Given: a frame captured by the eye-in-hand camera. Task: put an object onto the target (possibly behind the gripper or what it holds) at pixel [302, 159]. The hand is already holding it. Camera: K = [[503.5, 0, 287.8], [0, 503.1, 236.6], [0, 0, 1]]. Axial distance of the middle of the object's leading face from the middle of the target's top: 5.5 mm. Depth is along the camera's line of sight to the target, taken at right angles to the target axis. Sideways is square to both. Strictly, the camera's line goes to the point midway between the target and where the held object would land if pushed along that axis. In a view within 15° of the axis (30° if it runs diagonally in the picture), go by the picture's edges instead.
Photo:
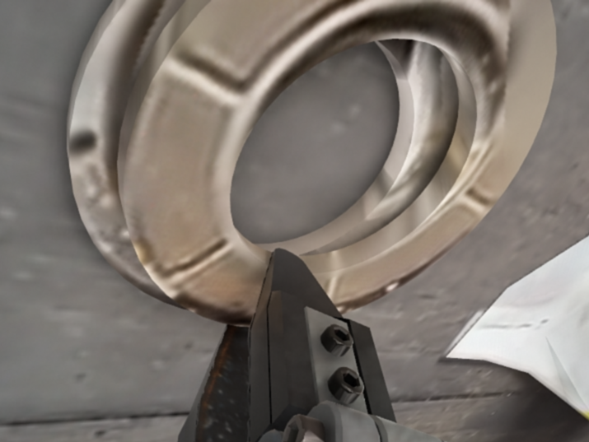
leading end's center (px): x=346, y=158
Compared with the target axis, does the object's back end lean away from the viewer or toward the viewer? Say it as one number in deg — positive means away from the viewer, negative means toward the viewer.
3
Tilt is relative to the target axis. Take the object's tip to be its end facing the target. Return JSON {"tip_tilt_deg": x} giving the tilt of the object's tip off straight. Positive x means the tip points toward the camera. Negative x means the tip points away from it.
{"tip_tilt_deg": 3}
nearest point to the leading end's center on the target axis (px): x=312, y=170
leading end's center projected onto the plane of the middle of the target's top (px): x=335, y=147
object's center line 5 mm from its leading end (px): x=356, y=170
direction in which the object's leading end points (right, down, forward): [-0.38, -0.64, 0.66]
